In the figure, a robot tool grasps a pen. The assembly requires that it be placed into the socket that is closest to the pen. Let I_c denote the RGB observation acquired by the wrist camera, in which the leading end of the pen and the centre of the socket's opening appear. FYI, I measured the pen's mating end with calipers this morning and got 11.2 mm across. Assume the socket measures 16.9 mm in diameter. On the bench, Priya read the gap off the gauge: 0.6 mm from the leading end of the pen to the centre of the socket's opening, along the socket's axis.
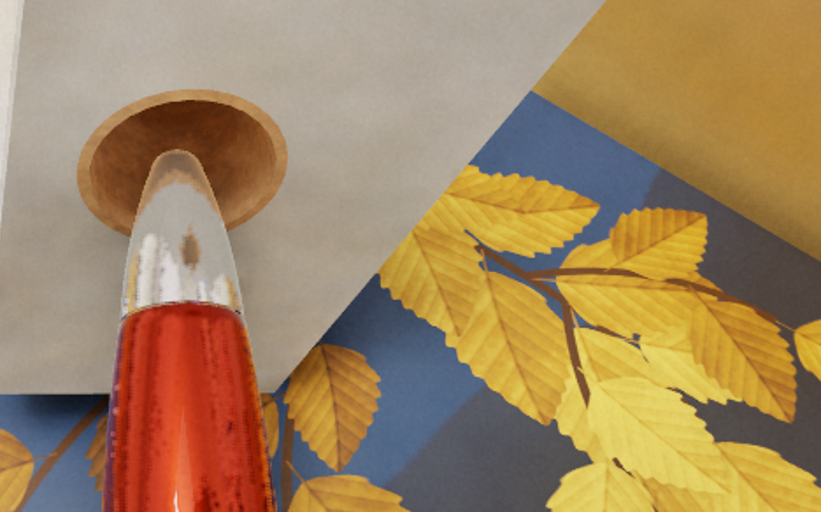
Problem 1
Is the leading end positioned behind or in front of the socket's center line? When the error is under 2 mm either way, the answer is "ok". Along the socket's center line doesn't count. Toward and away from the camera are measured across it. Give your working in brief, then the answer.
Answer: Leading end at (176, 160), socket at (184, 176)
Gap along the axis ≈ 0.6 mm
Pushed straight in, it lands at (175, 155)
Its miss has a component of 21.7 px toward the viewer
Scale that way ≈ 8.16 px/mm
Offset = 21.7 / 8.16 = 2.7 mm
Final answer: In front
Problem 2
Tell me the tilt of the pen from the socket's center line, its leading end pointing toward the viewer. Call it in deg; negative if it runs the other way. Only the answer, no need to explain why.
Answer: 11
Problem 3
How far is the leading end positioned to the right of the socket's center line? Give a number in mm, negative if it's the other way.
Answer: -0.4
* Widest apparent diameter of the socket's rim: 188 px
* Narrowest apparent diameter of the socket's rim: 133 px
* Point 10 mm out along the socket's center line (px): (201, 265)
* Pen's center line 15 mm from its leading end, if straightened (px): (203, 305)
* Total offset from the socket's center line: 2.7 mm
